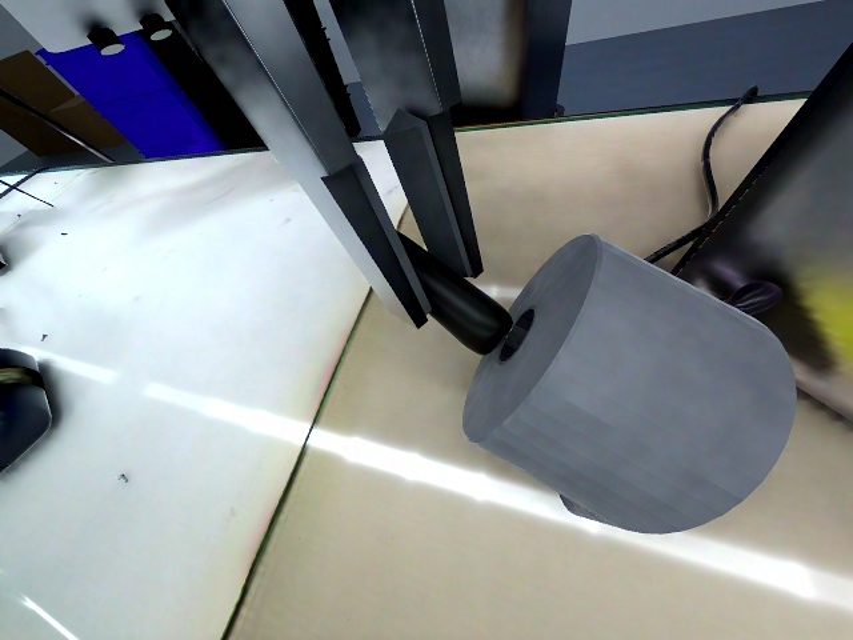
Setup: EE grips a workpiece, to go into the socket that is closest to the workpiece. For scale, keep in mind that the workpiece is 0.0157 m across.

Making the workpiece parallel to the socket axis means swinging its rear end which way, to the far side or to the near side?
near side
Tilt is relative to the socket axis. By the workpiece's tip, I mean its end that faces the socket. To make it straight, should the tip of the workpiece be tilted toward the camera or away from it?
The tip should be tilted 19° away from the camera.
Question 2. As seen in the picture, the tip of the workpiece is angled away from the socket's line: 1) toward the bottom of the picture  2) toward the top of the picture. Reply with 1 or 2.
1
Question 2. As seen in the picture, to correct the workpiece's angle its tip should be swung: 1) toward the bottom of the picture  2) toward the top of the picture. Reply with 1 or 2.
2
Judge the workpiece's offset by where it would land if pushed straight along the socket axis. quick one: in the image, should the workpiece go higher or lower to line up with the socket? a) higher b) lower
a
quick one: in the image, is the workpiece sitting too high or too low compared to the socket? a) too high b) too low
b
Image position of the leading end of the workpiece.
[500, 340]
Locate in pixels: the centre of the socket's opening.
[516, 335]
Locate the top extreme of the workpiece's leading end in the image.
[516, 322]
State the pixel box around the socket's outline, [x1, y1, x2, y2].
[499, 309, 534, 361]
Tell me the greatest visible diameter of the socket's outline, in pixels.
61 px
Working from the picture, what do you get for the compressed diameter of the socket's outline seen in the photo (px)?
15 px
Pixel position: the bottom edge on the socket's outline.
[500, 361]
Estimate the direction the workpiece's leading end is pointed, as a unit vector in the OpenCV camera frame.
[0.70, 0.62, -0.36]
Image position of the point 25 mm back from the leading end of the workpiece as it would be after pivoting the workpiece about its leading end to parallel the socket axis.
[422, 296]
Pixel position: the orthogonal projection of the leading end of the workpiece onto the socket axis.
[507, 330]
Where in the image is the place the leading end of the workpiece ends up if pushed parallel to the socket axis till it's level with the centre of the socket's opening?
[509, 345]
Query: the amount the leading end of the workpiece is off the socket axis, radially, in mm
4 mm
